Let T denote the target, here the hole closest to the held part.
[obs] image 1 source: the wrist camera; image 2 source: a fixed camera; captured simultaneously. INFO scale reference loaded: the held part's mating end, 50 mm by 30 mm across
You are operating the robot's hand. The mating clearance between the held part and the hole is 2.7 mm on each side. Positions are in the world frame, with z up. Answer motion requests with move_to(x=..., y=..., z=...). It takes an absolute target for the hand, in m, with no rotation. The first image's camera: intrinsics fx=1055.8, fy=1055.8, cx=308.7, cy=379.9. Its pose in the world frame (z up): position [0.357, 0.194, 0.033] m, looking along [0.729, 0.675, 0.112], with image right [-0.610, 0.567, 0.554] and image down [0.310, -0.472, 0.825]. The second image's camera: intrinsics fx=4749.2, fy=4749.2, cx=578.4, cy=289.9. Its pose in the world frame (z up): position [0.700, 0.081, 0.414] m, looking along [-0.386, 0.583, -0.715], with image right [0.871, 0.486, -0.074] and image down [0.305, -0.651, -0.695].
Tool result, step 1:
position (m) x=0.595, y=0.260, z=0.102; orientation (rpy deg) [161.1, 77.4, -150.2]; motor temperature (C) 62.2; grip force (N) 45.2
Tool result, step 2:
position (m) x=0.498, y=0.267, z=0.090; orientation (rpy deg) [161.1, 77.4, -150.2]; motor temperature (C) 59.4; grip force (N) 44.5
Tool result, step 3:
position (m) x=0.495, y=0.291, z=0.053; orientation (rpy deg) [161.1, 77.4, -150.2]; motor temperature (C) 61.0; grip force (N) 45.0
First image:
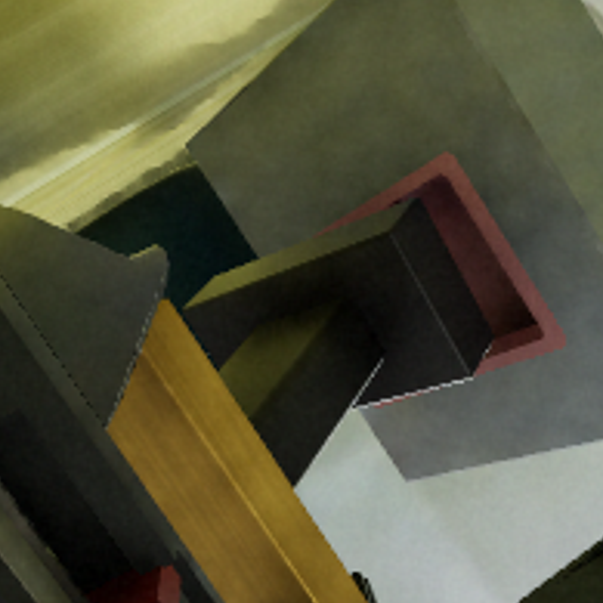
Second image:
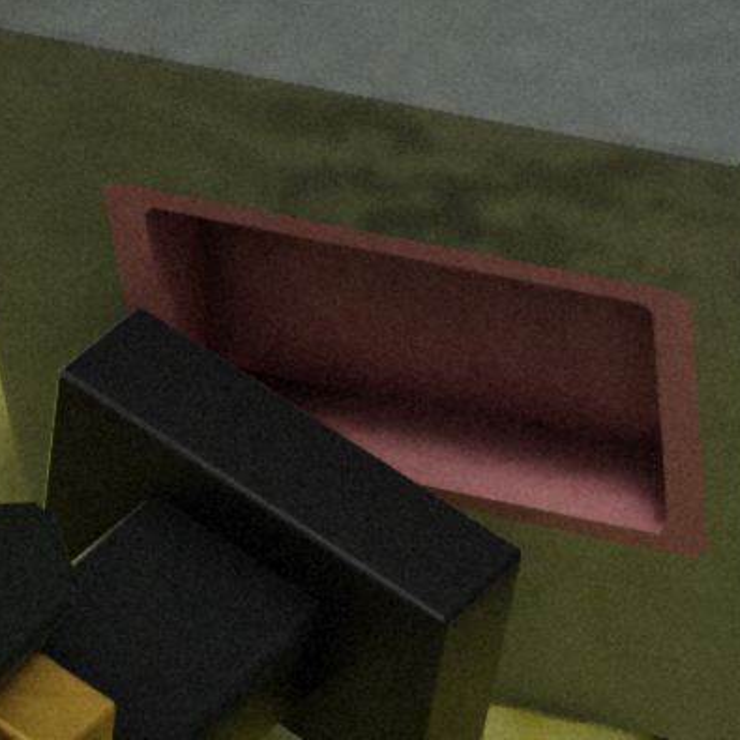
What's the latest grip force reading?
45.0 N

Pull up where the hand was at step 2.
x=0.498, y=0.267, z=0.090
